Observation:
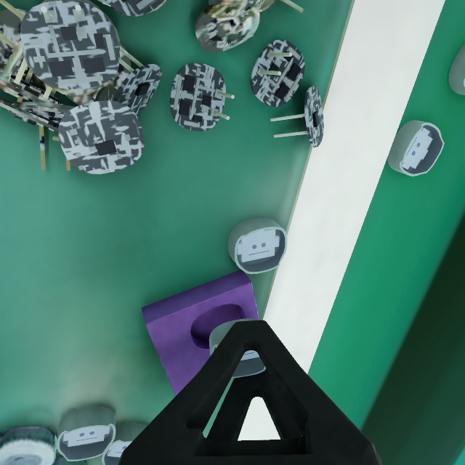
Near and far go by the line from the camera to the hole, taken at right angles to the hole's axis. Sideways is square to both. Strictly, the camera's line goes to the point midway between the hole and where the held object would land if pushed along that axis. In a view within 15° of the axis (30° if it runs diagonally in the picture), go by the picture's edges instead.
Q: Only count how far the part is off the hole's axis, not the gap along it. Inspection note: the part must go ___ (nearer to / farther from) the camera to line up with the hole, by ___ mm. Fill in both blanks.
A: Farther from, 1 mm
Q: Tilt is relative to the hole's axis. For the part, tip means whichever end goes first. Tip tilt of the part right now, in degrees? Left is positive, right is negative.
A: -13.6°
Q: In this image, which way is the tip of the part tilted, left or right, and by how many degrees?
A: Right, 13.6 degrees
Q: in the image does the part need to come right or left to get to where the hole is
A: left
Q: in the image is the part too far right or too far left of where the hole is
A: too far right
